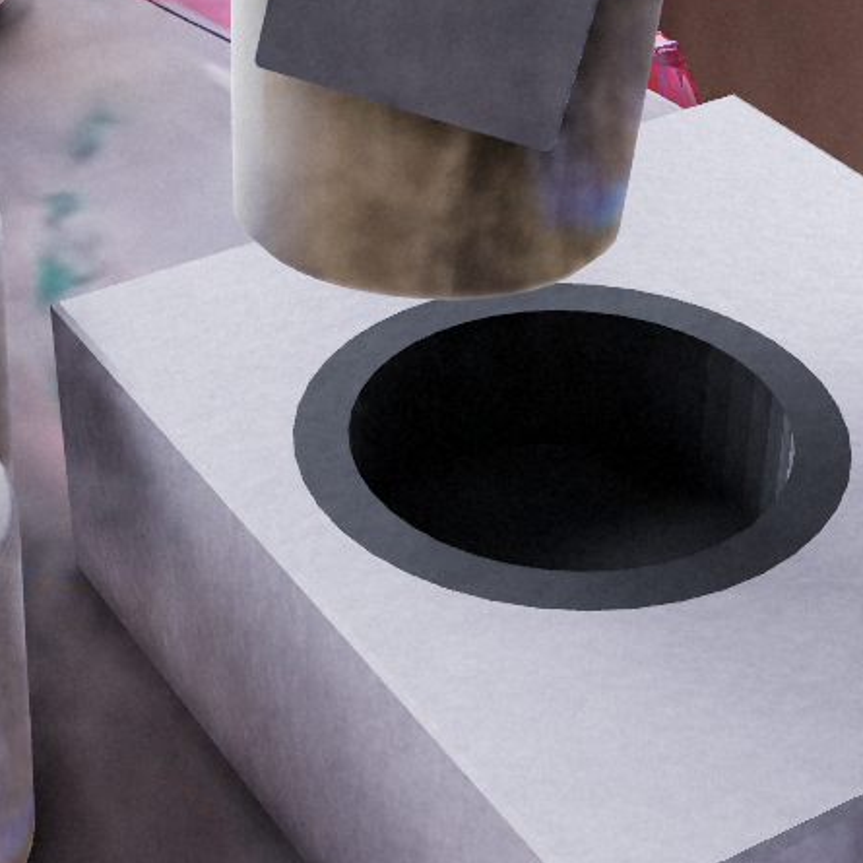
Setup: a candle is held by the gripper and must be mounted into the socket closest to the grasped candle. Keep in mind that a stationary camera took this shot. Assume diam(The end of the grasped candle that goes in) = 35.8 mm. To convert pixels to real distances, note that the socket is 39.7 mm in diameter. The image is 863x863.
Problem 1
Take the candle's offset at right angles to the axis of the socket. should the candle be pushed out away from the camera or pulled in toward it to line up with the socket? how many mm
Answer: pulled in toward the camera, 6.6 mm

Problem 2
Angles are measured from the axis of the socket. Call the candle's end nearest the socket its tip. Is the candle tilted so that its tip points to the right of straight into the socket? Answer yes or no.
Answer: no

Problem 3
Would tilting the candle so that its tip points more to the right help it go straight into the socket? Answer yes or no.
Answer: yes

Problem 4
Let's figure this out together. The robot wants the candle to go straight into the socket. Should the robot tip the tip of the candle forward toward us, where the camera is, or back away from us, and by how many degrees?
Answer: Back away from us, 9 degrees.

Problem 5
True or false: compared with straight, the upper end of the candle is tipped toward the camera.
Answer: False

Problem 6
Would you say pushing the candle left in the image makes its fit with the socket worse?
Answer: Yes
